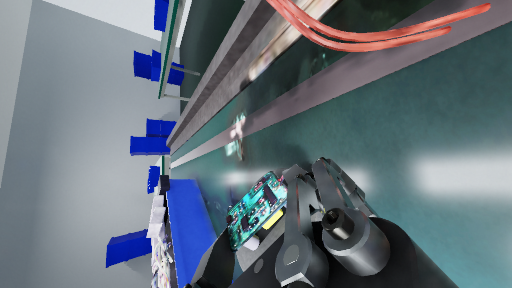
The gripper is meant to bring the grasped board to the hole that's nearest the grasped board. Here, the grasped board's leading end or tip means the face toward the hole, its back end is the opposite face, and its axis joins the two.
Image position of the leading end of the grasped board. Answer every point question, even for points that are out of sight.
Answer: [270, 217]
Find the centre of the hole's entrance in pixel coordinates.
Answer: [268, 215]
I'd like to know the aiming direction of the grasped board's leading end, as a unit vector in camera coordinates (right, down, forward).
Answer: [0.66, 0.64, 0.39]
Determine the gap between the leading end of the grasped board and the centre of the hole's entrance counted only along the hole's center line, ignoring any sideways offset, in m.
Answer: 0.0072 m
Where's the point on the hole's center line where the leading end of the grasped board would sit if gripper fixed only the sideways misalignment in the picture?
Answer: [262, 212]
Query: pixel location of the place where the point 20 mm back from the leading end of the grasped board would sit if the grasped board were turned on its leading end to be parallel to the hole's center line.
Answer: [253, 210]
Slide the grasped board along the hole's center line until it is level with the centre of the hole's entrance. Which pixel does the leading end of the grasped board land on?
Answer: [275, 220]
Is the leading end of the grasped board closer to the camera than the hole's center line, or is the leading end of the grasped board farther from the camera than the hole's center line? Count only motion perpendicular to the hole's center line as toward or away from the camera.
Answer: Closer
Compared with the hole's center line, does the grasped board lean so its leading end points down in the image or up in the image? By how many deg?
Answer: Down, 8°
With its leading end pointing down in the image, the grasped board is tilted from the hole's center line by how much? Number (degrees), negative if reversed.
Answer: 8
